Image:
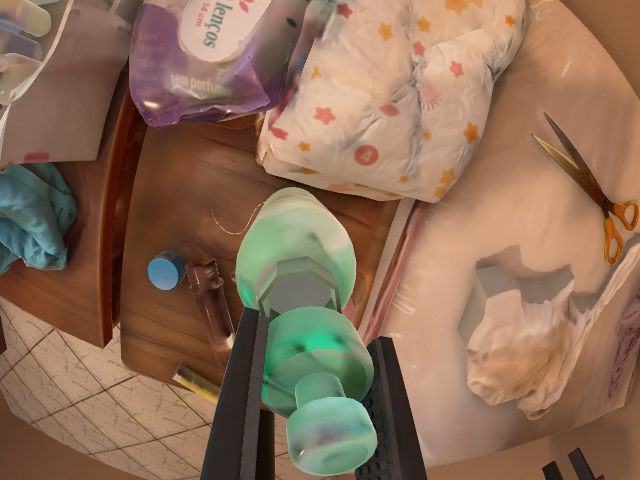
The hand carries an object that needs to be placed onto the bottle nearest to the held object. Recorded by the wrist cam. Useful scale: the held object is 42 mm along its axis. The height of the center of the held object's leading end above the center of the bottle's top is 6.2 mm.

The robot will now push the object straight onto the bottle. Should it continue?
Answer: Not yet. Swing the object's back end 3° to the left, pivoting on its leading end. Shift the object 12.5 mm toward the viewer. Then push it straight on.

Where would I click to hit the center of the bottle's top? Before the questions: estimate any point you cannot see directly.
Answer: x=300, y=309

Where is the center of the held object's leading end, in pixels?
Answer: x=308, y=351

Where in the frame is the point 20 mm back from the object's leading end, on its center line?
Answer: x=319, y=392

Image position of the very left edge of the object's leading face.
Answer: x=257, y=357

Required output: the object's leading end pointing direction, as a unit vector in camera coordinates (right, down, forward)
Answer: [-0.17, -0.24, 0.95]

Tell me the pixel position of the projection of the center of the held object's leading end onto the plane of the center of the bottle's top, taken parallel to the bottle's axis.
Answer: x=307, y=340
